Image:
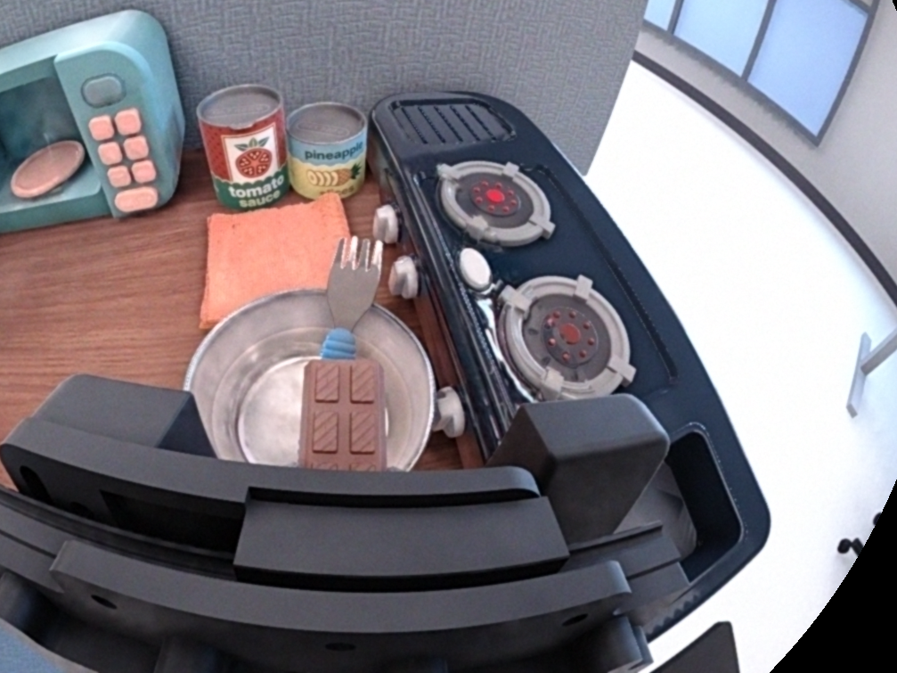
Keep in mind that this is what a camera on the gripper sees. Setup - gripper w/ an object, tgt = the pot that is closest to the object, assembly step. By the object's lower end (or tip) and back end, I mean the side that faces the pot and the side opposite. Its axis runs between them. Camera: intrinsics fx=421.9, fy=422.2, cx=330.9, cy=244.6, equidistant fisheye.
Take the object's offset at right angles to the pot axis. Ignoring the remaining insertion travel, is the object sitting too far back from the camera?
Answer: No.
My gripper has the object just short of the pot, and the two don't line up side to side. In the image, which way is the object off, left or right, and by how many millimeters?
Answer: Right, 13 mm
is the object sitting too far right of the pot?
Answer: yes
